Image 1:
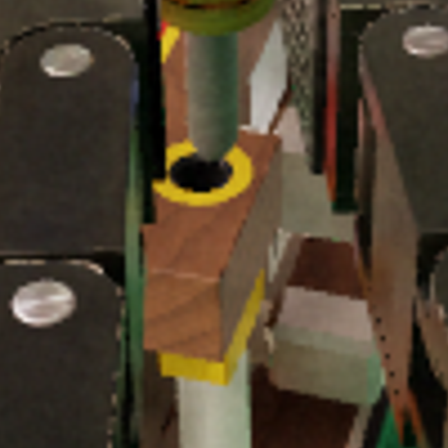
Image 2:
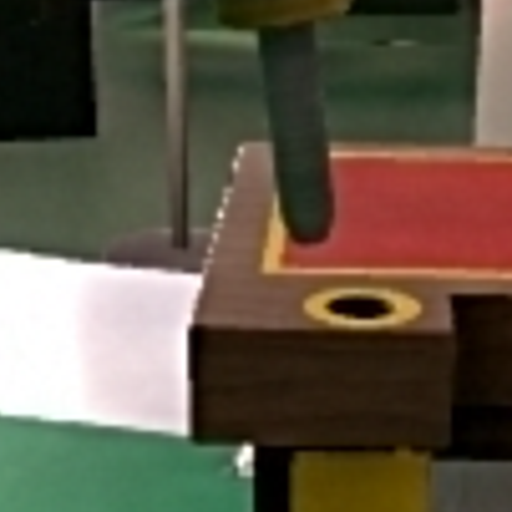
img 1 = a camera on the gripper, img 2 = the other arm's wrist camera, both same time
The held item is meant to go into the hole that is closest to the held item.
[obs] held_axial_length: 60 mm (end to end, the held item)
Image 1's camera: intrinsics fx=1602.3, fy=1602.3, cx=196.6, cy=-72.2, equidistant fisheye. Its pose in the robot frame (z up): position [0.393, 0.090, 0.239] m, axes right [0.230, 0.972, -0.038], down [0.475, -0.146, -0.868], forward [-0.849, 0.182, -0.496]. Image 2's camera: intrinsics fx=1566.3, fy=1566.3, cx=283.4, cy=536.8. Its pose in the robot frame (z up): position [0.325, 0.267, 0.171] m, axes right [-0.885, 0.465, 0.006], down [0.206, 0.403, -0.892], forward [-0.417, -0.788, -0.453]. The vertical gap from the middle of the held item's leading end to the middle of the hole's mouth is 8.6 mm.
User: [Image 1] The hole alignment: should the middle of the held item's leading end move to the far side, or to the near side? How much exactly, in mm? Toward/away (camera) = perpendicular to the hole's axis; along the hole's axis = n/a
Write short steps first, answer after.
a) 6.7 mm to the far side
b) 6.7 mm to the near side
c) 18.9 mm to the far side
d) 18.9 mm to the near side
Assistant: Image 1: bottom at (213, 149), hole at (200, 171)
Image 2: bottom at (310, 240), hole at (362, 306)
Let g be the gap along the axis, d the offset away from image 1's camera, and s the offset to the right in image 1
s ≈ 1.7 mm
In image 1 it looks 2.6 mm out along the axis: 0.78 g + 0.62 d = 2.6
In image 2 it looks -5.8 mm across the axis (right is positive): 0.95 d + 0.32 s = -5.8
Solving: g = 8.6 mm, d = -6.7 mm
Final answer: a
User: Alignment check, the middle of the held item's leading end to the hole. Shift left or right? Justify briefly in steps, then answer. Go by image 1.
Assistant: Bottom at (213, 149), hole at (200, 171)
Gap along the axis ≈ 8.6 mm
Pushed straight in, it lands at (215, 204)
Its miss has a component of 13.7 px right
Scale that way ≈ 8.1 px/mm
Offset = 13.7 / 8.1 = 1.7 mm
Final answer: Left
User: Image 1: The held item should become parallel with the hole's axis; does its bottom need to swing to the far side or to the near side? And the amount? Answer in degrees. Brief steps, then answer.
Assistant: If it were straight, the held item would be seen about 52° from end-on
It's seen about 44° from end-on
Its top leans 52 - 44 = 8° to the near side, so its bottom points to the far side
Final answer: Near side, 8°
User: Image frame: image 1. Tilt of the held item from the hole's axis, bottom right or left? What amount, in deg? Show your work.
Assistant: Bottom at (213, 149)
20 mm back along its center line: (211, 22)
If it were straight, that would be at (207, 7)
The difference has a component of 3.4 px right
At about 9.0 px/mm, that's 3.4 / 9.0 = 0.4 mm
Its top leans asin(0.4 / 20) = 1° that way, so its bottom points left
Final answer: Left, 1°
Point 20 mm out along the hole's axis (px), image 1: (194, 39)
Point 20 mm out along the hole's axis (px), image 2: (367, 126)
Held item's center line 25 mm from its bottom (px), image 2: (282, 1)
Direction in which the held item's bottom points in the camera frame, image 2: [0.12, 0.86, 0.50]
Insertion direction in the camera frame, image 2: [-0.01, 0.89, 0.45]
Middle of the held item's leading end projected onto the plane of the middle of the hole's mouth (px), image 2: (309, 316)
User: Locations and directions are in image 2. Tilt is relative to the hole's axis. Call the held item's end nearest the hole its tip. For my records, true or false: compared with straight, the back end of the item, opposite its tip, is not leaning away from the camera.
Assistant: True
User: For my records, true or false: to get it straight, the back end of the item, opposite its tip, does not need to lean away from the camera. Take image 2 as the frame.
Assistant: False
